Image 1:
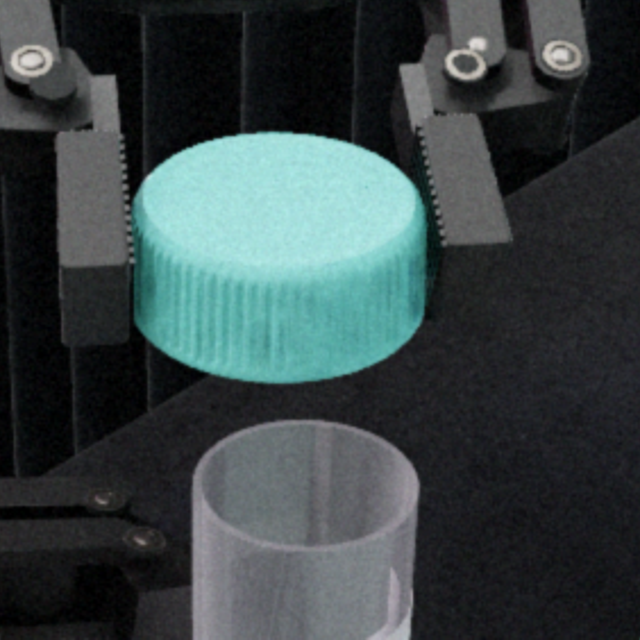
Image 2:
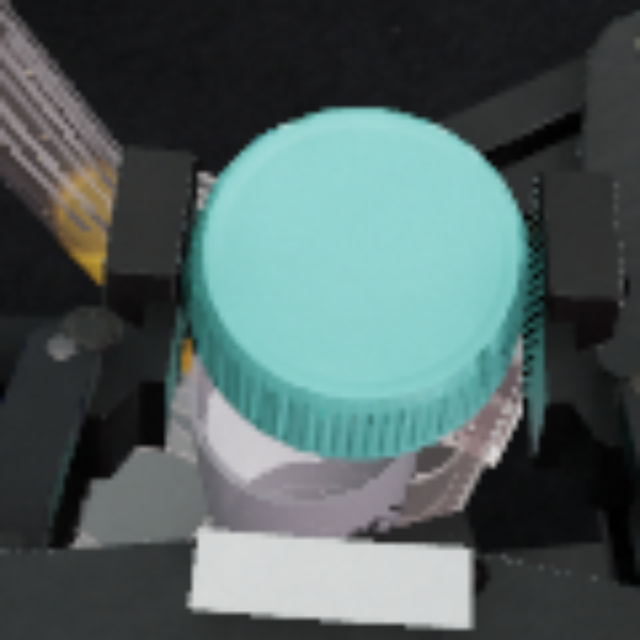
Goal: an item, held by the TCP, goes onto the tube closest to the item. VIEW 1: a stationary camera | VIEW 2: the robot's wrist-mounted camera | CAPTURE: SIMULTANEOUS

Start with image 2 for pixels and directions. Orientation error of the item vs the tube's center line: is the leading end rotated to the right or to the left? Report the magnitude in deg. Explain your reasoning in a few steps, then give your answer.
Leading end at (355, 304)
10 mm back along its center line: (360, 266)
If it were straight, that would be at (359, 270)
The difference has a component of 0.3 px to the right
At about 10.17 px/mm, that's 0.3 / 10.17 = 0.0 mm
Its upper end leans asin(0.0 / 10) = 0° that way
So: 0°
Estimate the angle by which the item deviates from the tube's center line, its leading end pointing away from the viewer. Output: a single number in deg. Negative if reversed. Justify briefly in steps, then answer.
Leading end at (355, 304)
10 mm back along its center line: (360, 266)
If it were straight, that would be at (359, 270)
The difference has a component of 4.4 px away from the viewer
At about 9.45 px/mm, that's 4.4 / 9.45 = 0.5 mm
Its upper end leans asin(0.5 / 10) = 3° that way, so its leading end points toward the viewer
So: -3
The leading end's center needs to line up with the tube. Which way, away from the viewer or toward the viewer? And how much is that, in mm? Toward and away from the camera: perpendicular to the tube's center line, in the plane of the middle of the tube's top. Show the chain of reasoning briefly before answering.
Image 2: leading end at (355, 304), tube at (308, 391)
Image 1: leading end at (277, 299), tube at (306, 481)
Let g be the gap along the axis, d the offset away from image 2's camera, and s the offset to the right in image 2
s ≈ 4.2 mm
In image 2 it looks 9.3 mm out along the axis: 0.29 g + 0.96 d - 0.03 s = 9.3
In image 1 it looks 20.8 mm out along the axis: 0.81 g - 0.57 d - 0.09 s = 20.8
Solving: g = 27.3 mm, d = 1.6 mm
So: toward, 1.6 mm
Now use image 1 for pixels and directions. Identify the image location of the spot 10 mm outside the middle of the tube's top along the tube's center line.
(308, 413)
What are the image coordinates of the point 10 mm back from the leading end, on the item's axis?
(279, 224)
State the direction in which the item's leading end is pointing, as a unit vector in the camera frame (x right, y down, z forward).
[-0.04, 0.87, 0.48]
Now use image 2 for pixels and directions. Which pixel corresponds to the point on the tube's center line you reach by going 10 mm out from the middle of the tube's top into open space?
(310, 365)
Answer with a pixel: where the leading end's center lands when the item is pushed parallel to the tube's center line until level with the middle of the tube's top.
(346, 381)
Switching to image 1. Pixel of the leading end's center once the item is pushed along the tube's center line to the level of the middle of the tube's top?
(273, 491)
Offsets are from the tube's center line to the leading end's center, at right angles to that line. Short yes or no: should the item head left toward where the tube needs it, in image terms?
No
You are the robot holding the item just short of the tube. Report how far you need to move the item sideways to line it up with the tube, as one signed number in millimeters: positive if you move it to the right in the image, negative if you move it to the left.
+3.9 mm
